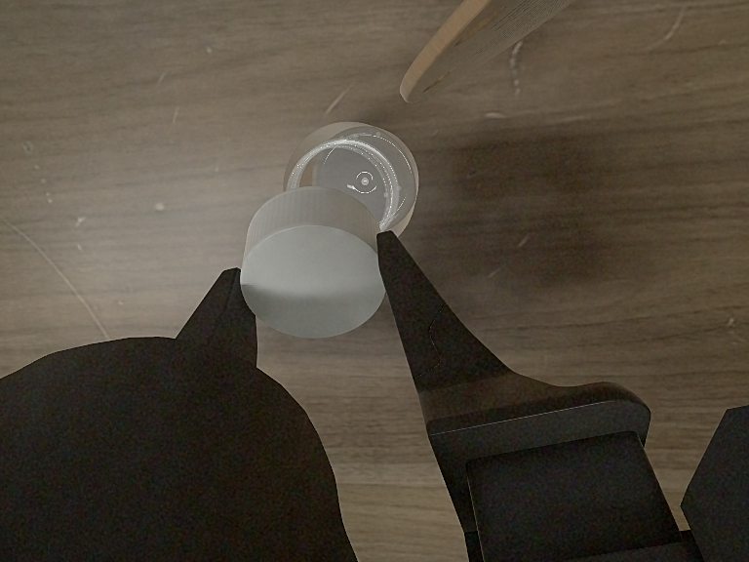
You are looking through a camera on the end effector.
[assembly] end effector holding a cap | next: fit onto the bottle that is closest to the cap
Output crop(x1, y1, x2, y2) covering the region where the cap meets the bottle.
crop(120, 100, 470, 450)
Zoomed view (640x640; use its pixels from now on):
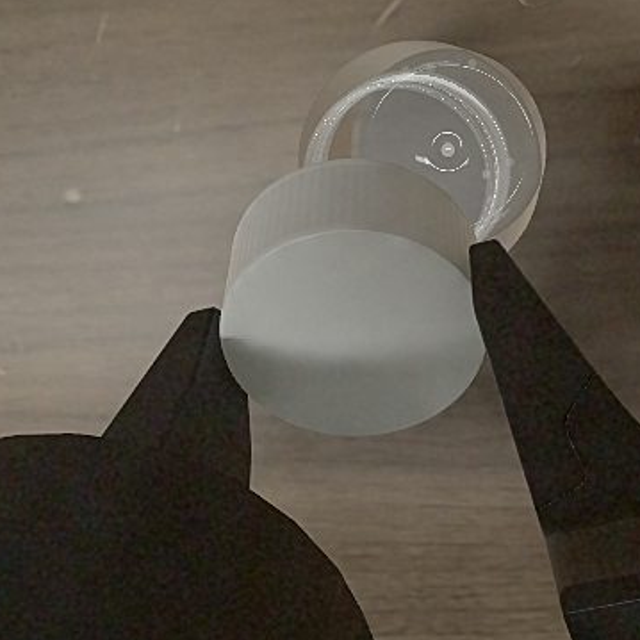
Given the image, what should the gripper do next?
Tilt the cap's tail end 9 degrees left and 25 degrees toward the top of the picture, pivoting on its leading end. Shift the cap 4.1 mm right and 11.5 mm toward the top of the picture. Then slide it straight on.
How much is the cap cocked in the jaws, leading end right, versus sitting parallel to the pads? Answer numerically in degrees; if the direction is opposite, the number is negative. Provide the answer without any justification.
-1
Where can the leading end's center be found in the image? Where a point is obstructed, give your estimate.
[357, 266]
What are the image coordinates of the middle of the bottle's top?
[397, 180]
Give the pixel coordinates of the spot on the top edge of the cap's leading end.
[352, 157]
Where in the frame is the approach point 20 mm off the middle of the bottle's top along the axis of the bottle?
[375, 193]
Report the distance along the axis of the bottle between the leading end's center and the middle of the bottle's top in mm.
Can't tell exactly from nearly end-on: roughly 4 to 21 mm. A look from the side would settle it.
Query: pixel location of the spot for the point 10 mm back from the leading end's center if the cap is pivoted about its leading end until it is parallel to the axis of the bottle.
[343, 278]
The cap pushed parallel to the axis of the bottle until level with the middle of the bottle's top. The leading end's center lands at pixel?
[372, 252]
